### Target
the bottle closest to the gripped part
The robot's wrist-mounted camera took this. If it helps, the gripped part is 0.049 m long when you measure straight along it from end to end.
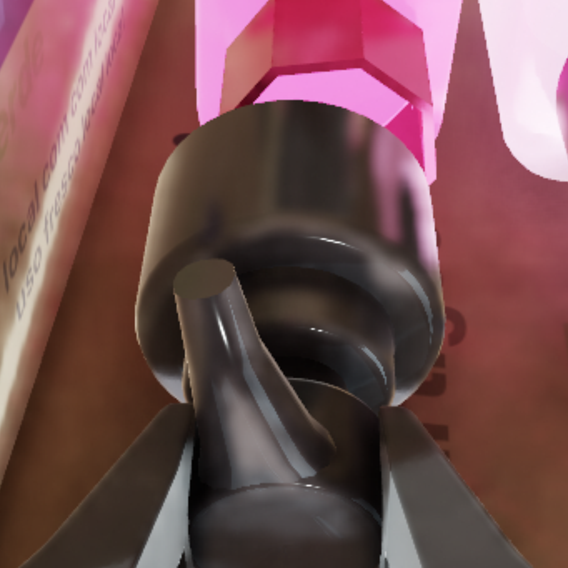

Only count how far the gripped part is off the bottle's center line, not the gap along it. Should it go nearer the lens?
Yes

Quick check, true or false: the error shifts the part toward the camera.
False

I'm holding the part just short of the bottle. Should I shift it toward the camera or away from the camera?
I should shift it toward the camera.

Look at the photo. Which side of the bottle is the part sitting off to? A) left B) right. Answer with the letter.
A
